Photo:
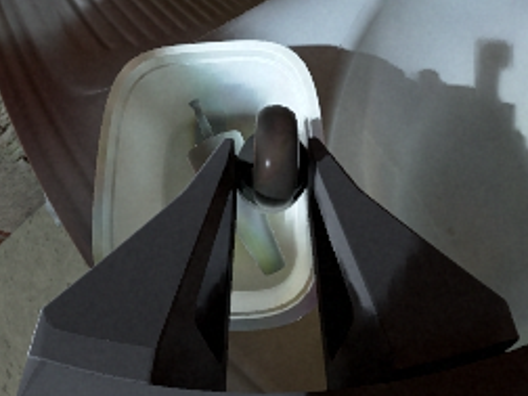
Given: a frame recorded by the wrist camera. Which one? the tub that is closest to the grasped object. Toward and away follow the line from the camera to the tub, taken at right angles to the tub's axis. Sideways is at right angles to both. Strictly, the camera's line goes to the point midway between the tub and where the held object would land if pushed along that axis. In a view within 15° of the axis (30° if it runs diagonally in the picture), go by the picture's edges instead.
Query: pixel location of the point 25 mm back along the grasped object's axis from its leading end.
(272, 168)
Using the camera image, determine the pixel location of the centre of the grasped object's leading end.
(270, 181)
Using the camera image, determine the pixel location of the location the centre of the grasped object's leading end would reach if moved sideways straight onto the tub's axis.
(202, 170)
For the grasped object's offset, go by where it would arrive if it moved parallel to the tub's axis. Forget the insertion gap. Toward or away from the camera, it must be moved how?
Away from the camera
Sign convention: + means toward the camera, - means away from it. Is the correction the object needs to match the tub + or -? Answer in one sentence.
The correction is -.
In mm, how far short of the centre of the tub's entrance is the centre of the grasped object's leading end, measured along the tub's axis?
3.7 mm
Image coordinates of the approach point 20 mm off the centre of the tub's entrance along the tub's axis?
(191, 157)
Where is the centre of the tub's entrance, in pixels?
(204, 173)
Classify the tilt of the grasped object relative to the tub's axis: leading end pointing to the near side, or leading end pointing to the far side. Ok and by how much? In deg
6 degrees to the far side
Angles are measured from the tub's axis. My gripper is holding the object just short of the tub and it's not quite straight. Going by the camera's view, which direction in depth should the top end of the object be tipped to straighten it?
Away from the camera
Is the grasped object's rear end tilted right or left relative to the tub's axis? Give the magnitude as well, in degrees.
1 degree right
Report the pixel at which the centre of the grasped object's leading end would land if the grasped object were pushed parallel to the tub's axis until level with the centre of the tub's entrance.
(270, 183)
